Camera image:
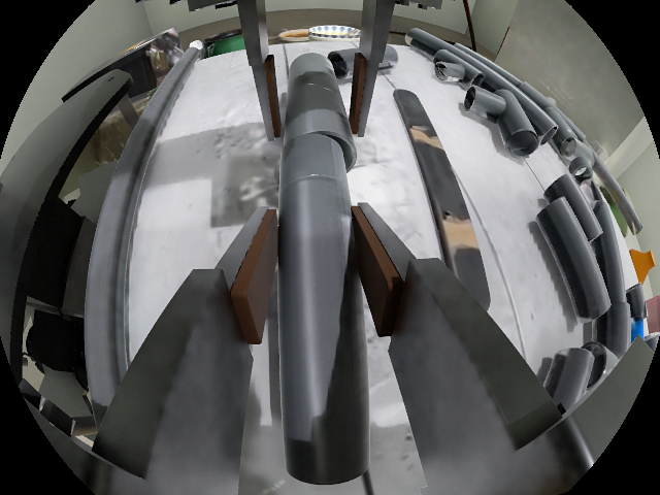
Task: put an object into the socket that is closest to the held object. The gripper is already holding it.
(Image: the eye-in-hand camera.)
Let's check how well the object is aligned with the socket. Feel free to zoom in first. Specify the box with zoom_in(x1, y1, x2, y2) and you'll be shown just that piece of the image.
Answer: zoom_in(120, 50, 440, 370)
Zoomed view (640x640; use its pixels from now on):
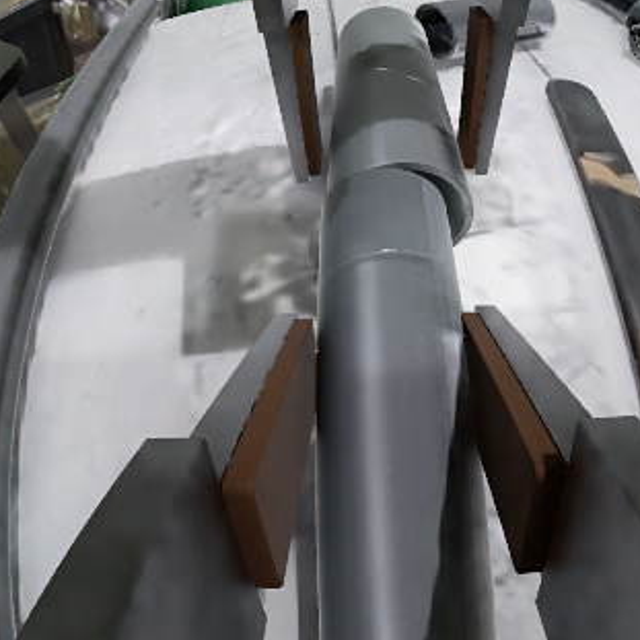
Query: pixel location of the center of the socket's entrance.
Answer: x=400, y=218
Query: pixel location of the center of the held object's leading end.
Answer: x=383, y=214
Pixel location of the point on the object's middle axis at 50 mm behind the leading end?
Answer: x=391, y=439
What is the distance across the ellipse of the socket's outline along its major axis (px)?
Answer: 131 px
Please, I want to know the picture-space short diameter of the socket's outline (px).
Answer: 91 px
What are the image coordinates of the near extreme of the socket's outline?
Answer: x=396, y=168
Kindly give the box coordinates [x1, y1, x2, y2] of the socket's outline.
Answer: [335, 168, 465, 259]
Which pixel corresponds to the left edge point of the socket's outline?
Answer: x=334, y=225
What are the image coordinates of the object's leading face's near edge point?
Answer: x=378, y=167
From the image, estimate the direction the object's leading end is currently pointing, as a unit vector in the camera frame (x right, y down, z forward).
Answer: [-0.06, -0.92, 0.38]
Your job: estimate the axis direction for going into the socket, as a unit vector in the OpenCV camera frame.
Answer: [-0.10, -0.91, 0.39]
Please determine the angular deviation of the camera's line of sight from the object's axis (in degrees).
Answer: 46 degrees
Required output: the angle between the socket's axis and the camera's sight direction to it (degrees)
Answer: 45 degrees
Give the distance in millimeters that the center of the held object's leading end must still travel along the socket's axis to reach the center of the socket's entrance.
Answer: 1.3 mm
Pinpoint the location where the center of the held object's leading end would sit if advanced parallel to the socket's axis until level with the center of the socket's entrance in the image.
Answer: x=383, y=210
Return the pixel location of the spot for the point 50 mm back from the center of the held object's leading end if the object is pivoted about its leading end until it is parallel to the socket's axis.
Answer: x=401, y=436
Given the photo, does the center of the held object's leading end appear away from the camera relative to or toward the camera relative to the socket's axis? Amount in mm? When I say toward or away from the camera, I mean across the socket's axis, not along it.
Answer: Toward, 3.2 mm
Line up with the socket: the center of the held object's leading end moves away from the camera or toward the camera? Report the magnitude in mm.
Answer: Away, 3.2 mm
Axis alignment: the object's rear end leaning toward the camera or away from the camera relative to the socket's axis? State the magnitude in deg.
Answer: Away, 1 degree
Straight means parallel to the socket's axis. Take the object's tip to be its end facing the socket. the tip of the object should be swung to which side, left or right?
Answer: left
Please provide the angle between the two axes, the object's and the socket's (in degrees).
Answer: 2 degrees
